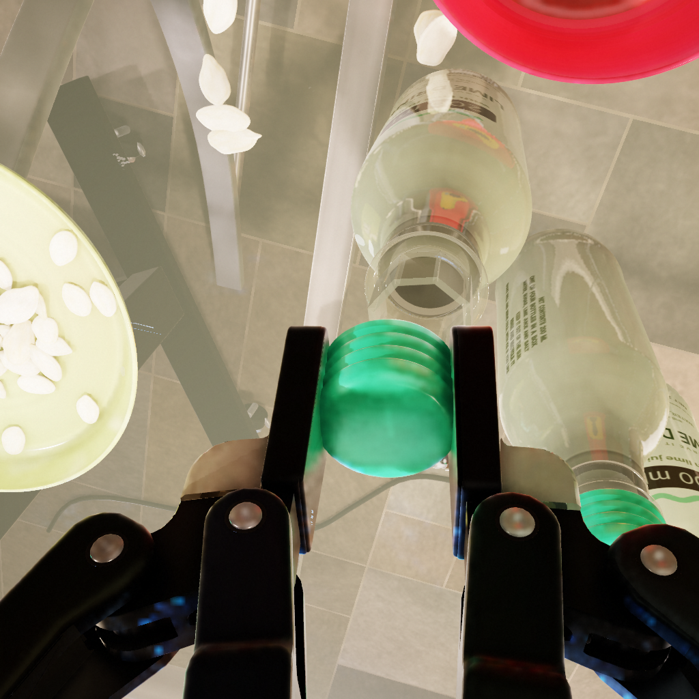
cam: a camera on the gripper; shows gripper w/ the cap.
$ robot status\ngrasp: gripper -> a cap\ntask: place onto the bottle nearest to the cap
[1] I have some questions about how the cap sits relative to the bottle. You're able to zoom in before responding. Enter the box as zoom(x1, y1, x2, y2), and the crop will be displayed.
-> zoom(200, 220, 520, 540)
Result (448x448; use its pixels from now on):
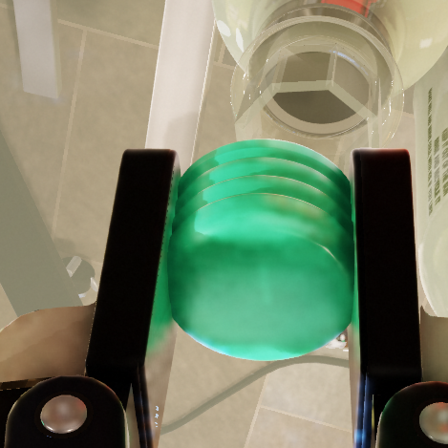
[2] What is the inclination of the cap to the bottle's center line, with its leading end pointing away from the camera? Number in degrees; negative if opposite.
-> -8.0
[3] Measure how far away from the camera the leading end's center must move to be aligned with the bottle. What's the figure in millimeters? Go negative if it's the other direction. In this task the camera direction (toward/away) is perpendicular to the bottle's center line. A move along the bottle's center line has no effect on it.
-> -10
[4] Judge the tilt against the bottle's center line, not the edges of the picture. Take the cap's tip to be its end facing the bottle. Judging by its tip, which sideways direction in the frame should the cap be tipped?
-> Right
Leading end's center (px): (264, 211)
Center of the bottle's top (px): (307, 146)
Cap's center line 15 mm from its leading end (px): (260, 286)
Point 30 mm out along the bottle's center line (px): (285, 268)
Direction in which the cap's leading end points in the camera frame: [0.07, -0.61, 0.79]
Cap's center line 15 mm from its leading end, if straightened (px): (250, 271)
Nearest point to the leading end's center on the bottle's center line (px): (305, 155)
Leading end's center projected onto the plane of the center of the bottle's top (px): (266, 201)
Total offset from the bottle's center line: 11 mm
